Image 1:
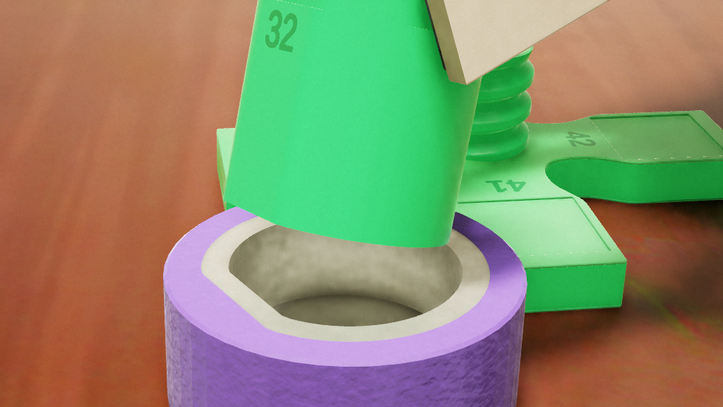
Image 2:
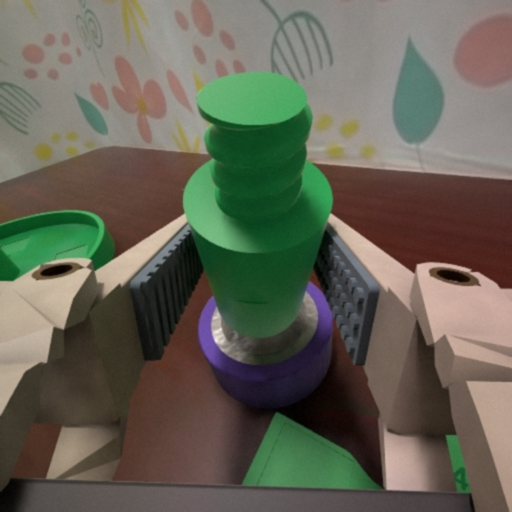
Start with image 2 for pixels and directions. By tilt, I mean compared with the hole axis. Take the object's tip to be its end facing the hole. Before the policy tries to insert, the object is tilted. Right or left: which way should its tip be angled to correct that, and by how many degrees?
Right, 4.6 degrees
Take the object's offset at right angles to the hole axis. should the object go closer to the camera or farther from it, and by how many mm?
closer to the camera, 3.2 mm
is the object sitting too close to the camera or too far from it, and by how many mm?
too far from the camera, 3.2 mm
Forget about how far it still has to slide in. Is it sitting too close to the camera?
No
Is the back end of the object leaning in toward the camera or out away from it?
toward
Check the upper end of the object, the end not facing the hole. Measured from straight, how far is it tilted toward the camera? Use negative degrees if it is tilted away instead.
19.0°
